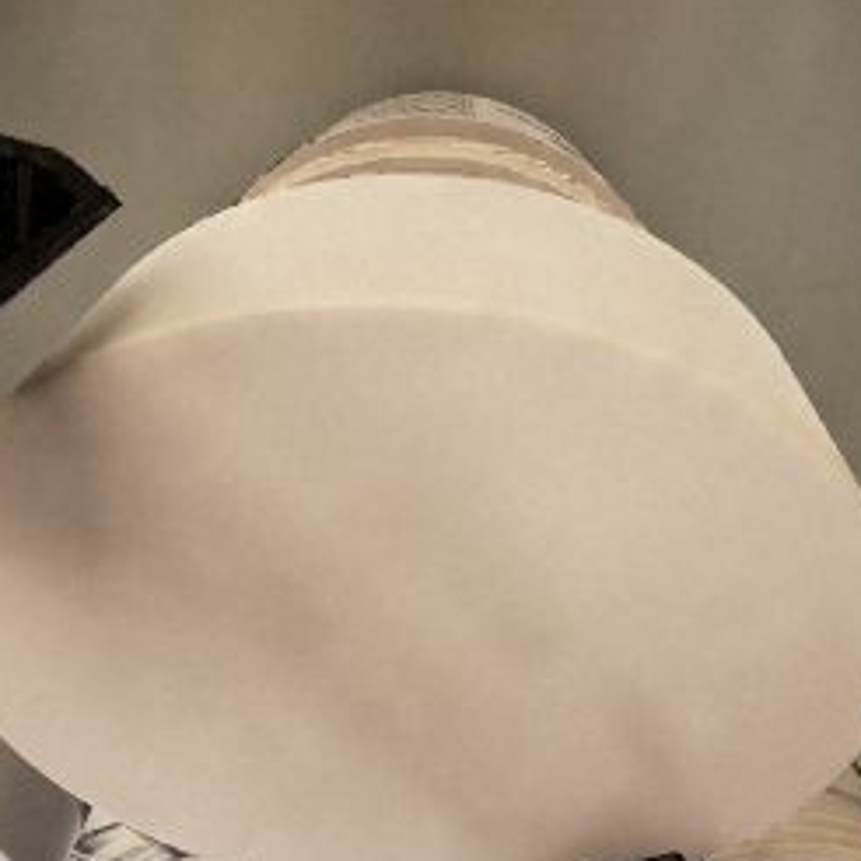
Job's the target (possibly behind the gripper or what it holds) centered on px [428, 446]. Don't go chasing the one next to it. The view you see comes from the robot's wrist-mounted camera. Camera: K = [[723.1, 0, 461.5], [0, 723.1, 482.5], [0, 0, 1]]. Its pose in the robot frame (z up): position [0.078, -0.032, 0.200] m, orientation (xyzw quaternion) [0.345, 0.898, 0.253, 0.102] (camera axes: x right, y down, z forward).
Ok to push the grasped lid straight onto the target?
Not yet. Tilt the grasped lid's tail end 8° towards the camera, pivoting on its leading end. Move the grasped lid 1.7 mm left. Then guide it straight on.
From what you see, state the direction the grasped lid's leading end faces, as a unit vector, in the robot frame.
[-0.12, -0.08, -0.99]
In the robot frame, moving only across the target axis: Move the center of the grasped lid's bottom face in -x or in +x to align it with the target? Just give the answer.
+x
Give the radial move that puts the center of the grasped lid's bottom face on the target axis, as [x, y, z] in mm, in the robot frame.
[2.0, -0.5, 0.0]
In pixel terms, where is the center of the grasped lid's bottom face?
x=430, y=552
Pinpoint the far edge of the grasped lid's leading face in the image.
x=413, y=745
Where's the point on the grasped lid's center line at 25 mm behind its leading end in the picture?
x=414, y=712
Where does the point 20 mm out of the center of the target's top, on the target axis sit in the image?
x=422, y=509
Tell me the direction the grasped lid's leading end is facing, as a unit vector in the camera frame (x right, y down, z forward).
[0.04, -0.64, 0.77]
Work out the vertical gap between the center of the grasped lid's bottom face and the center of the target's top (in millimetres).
32.3 mm
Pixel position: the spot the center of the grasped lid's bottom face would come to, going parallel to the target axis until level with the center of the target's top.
x=438, y=441
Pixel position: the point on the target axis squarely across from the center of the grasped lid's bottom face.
x=418, y=558
